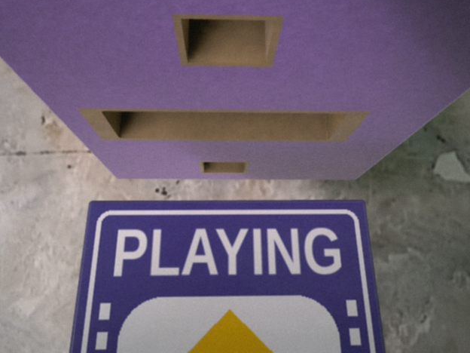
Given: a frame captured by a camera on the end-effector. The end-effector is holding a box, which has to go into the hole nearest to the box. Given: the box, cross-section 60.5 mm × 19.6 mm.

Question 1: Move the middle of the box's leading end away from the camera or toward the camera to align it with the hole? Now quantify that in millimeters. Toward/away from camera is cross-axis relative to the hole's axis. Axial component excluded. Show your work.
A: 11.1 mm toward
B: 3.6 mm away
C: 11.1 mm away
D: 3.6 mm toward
Leading end at (228,211), hole at (225,126)
Gap along the axis ≈ 25.2 mm
Pushed straight in, it lands at (228,112)
Its miss has a component of 14.5 px toward the camera
Scale that way ≈ 1.31 px/mm
Offset = 14.5 / 1.31 = 11.1 mm
Final answer: C
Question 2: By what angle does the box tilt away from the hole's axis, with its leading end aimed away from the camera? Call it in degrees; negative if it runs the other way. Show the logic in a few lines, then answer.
If it were straight, the box would be seen about 81° from end-on
It's seen about 74° from end-on
Its rear end leans 81 - 74 = 7° toward the camera, so its leading end points away from the camera
Final answer: 7
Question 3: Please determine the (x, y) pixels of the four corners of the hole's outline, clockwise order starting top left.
(100,111), (347,113), (328,139), (119,138)
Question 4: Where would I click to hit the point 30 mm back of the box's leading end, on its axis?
(228,351)
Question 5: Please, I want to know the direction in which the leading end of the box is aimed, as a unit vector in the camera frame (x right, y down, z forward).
[-0.02, -0.90, 0.43]
